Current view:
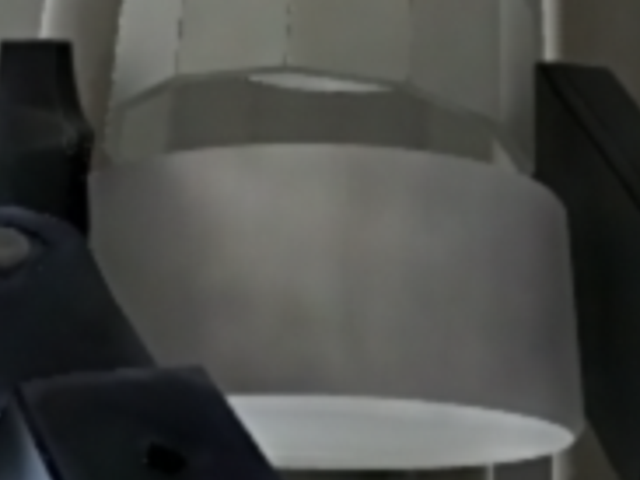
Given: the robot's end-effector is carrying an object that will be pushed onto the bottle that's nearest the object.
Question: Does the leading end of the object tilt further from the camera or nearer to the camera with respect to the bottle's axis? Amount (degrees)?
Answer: 6° nearer
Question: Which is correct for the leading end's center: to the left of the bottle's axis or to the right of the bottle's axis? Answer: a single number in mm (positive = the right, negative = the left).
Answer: -0.4
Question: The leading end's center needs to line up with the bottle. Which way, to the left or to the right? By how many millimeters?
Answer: 0.4 mm right
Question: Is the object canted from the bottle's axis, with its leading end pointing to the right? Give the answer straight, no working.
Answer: No
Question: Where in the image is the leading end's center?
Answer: (303, 214)
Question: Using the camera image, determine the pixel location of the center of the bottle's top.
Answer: (311, 161)
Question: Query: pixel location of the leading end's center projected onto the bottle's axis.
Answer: (308, 215)
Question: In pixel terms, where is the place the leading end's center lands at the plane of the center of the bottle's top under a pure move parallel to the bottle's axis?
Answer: (307, 161)
